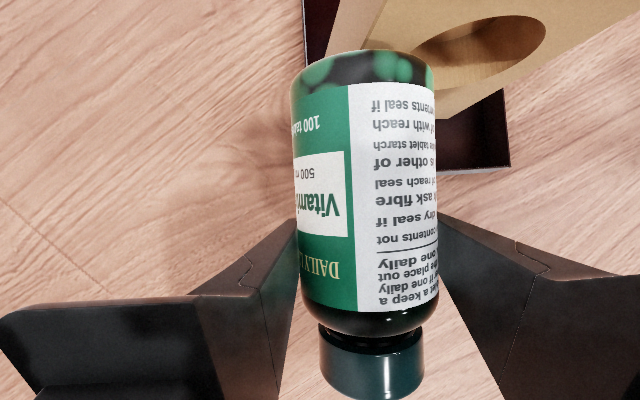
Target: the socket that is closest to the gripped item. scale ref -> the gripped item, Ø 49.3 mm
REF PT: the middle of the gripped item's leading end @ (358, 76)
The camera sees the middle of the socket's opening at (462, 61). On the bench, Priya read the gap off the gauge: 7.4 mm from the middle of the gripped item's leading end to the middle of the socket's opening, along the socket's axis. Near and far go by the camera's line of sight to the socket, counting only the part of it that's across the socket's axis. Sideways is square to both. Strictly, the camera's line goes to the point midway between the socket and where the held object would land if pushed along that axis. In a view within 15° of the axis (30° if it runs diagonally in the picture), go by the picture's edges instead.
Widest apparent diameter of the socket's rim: 157 px
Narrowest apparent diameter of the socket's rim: 58 px
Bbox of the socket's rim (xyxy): [395, 15, 545, 90]
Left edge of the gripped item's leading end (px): (300, 87)
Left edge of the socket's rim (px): (395, 76)
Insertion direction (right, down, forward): [-0.07, -1.00, 0.04]
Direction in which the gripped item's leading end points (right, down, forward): [-0.05, -1.00, -0.06]
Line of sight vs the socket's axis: 66 deg
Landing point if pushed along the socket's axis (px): (356, 56)
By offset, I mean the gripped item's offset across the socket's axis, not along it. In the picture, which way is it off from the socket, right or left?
left
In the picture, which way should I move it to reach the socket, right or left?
right
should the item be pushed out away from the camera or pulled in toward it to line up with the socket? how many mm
pushed out away from the camera, 23.2 mm
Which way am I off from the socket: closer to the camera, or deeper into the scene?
Closer to the camera.
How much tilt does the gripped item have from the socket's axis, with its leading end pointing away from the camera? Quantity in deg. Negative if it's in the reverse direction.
-5
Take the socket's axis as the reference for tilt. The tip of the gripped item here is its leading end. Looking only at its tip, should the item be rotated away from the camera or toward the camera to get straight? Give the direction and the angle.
Away from the camera, 5°
